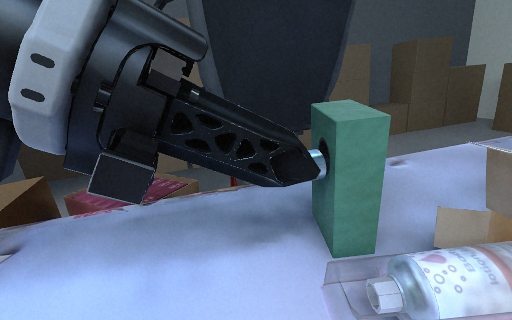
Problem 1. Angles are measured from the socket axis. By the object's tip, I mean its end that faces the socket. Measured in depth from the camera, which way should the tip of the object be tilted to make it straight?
Toward the camera

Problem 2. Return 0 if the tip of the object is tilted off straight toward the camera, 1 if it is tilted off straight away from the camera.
1

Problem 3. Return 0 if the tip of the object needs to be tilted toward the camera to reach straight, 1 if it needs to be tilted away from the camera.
0

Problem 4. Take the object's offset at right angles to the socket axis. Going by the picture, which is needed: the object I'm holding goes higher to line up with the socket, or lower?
higher

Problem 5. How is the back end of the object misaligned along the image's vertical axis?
Tilted down

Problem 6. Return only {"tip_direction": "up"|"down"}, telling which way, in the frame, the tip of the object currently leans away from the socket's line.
{"tip_direction": "up"}

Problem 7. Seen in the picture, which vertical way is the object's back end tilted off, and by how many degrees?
Down, 5°
